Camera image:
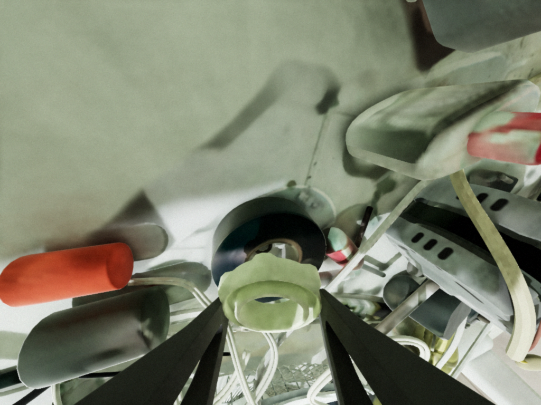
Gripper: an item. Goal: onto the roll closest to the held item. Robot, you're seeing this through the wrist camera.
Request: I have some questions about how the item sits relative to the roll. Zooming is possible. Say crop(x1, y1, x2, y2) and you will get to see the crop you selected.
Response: crop(120, 80, 410, 370)
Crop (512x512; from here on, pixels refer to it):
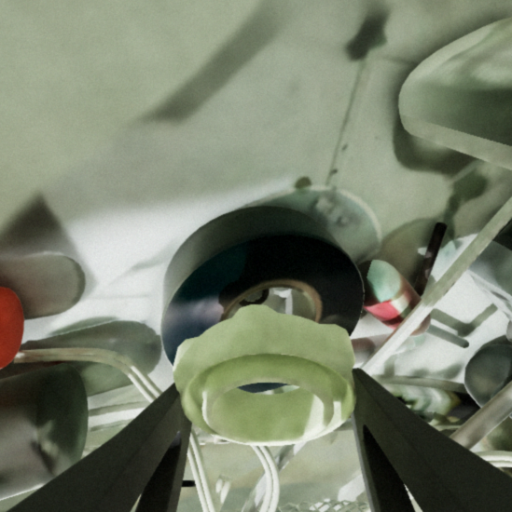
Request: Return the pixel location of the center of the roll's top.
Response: [269, 324]
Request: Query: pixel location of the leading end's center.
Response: [267, 366]
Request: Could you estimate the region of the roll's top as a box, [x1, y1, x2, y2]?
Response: [160, 233, 364, 394]
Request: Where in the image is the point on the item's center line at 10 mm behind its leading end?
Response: [268, 399]
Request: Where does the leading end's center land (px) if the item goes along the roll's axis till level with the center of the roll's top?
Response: [253, 318]
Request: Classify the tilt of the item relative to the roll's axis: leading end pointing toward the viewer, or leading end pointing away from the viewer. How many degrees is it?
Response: Toward, 2°
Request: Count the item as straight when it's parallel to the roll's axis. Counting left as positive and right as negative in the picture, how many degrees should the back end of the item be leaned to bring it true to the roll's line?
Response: -15°
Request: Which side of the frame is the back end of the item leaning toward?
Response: Left
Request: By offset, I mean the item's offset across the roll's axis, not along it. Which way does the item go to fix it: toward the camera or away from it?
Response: Away from the camera, 5.6 mm.
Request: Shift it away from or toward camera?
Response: Away
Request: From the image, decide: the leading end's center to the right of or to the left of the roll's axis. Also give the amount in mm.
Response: Left, 4.9 mm
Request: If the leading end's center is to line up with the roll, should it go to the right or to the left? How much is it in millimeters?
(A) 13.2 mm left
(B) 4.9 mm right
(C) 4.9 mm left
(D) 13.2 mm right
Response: B
